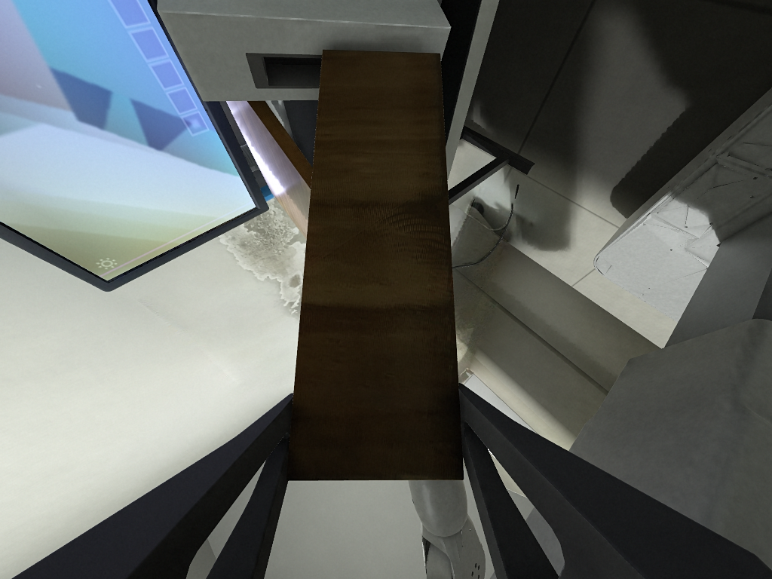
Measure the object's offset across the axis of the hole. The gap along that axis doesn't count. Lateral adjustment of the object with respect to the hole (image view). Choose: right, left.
Left

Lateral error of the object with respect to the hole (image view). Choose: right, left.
Right

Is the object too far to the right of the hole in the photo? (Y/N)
Y

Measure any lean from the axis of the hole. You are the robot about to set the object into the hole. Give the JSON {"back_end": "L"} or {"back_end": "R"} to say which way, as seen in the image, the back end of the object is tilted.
{"back_end": "L"}

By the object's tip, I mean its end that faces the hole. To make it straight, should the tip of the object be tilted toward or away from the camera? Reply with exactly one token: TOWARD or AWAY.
AWAY

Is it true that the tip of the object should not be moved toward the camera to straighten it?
Yes

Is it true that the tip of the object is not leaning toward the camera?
No

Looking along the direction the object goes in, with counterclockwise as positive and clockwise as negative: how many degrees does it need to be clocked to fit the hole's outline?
-8°
